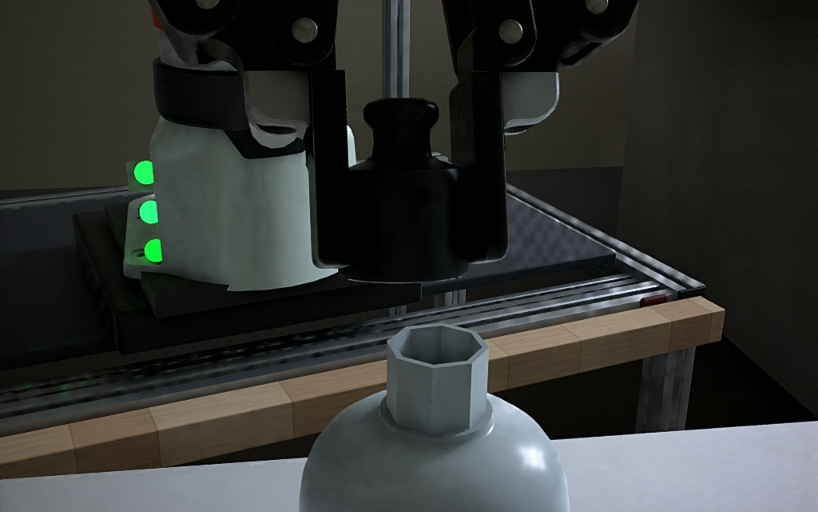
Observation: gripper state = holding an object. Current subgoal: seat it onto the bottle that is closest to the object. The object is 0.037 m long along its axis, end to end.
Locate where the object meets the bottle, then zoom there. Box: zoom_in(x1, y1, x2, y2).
zoom_in(240, 0, 700, 460)
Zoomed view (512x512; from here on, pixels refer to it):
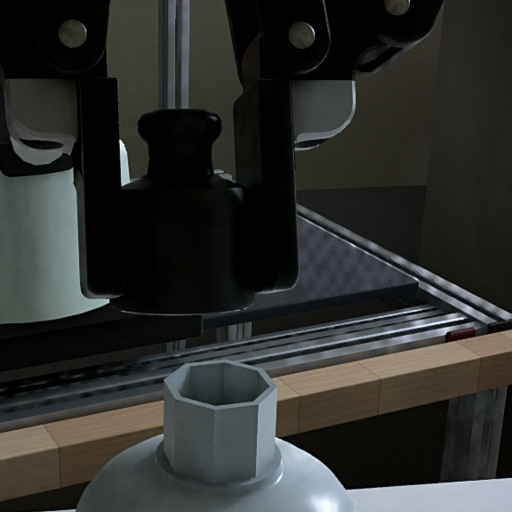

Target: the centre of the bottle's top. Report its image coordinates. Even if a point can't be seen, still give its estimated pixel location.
x=220, y=383

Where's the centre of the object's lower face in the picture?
x=182, y=306

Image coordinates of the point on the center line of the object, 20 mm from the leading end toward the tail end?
x=180, y=200

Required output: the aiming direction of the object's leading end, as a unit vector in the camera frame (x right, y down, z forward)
[0.02, 0.99, 0.11]

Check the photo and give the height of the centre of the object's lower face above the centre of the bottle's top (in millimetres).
18.0 mm

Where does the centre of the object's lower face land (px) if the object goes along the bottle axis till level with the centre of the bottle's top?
x=181, y=392

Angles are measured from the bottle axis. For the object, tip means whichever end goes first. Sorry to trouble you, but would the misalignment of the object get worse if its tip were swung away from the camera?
No

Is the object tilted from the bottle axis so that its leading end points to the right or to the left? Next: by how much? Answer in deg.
right, 2°

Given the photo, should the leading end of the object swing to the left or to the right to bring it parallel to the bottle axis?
left

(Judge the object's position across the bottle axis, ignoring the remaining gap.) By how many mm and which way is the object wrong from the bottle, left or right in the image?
7.6 mm left

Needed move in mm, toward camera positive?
-4.3 mm

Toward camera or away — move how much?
4.3 mm away from the camera.
